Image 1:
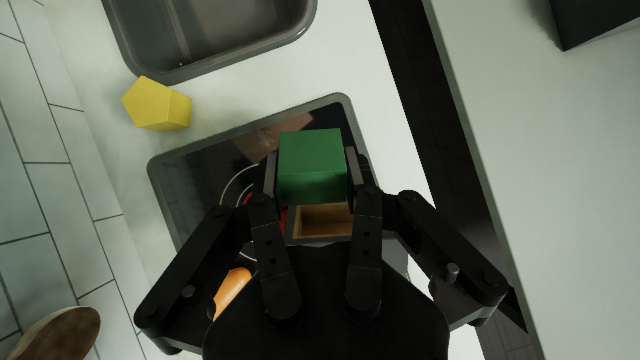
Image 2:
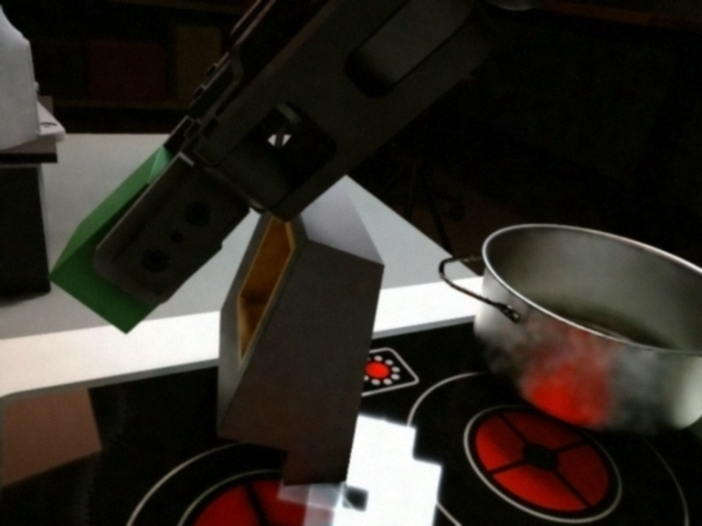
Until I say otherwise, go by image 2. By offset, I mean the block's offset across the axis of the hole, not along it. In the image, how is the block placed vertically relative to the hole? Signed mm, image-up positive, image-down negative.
-3.8 mm
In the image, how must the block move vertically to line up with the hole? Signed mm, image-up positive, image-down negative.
+3.8 mm
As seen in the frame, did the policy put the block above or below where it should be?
Below
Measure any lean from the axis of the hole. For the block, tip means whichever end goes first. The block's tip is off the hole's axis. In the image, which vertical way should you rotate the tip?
Up
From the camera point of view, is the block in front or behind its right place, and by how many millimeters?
In front, 7.7 mm
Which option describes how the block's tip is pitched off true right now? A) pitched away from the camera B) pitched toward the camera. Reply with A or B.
A
